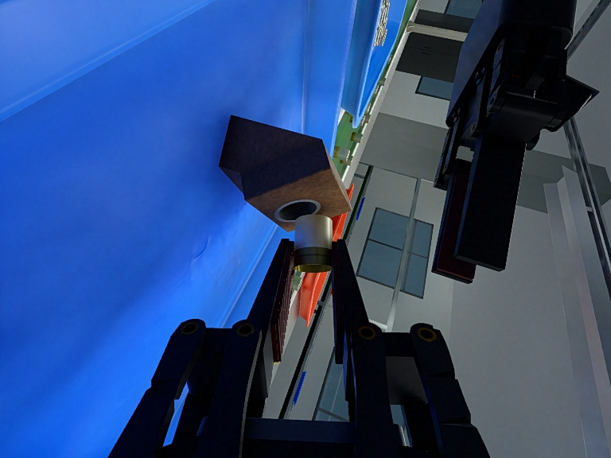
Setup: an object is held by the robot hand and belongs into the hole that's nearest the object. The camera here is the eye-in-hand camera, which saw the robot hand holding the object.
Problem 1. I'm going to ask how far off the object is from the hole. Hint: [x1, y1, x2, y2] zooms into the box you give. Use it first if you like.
[250, 180, 370, 300]
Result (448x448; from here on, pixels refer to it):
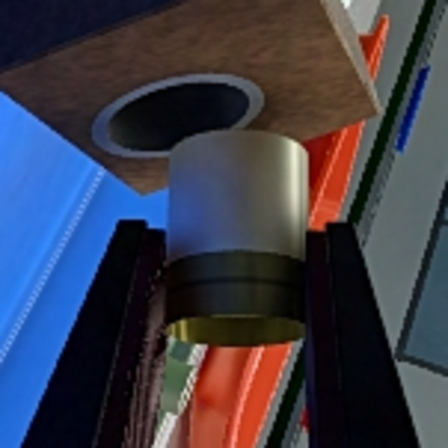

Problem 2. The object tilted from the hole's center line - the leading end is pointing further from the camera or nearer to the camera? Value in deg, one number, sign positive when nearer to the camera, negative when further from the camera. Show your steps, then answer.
If it were straight, the object would be seen about 67° from end-on
It's seen about 68° from end-on
Its rear end leans 68 - 67 = 1° further from the camera, so its leading end points nearer to the camera
Final answer: 1

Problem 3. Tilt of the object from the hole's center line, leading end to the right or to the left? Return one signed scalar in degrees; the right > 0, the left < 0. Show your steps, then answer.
Leading end at (238, 155)
30 mm back along its center line: (238, 331)
If it were straight, that would be at (281, 326)
The difference has a component of 43.4 px to the left
At about 6.34 px/mm, that's 43.4 / 6.34 = 6.8 mm
Its rear end leans asin(6.8 / 30) = 13° that way, so its leading end points to the right
Final answer: 13

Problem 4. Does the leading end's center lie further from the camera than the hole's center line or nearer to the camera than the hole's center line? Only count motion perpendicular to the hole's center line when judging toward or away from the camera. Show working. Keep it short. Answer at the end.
Leading end at (238, 155), hole at (178, 118)
Gap along the axis ≈ 6.5 mm
Pushed straight in, it lands at (229, 121)
Its miss has a component of 15.0 px further from the camera
Scale that way ≈ 2.52 px/mm
Offset = 15.0 / 2.52 = 6.0 mm
Final answer: Further
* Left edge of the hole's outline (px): (107, 136)
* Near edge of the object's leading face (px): (233, 127)
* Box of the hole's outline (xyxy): [106, 81, 249, 151]
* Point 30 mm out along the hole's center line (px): (218, 289)
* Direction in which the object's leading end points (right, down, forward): [0.01, -0.94, 0.35]
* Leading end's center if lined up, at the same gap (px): (186, 153)
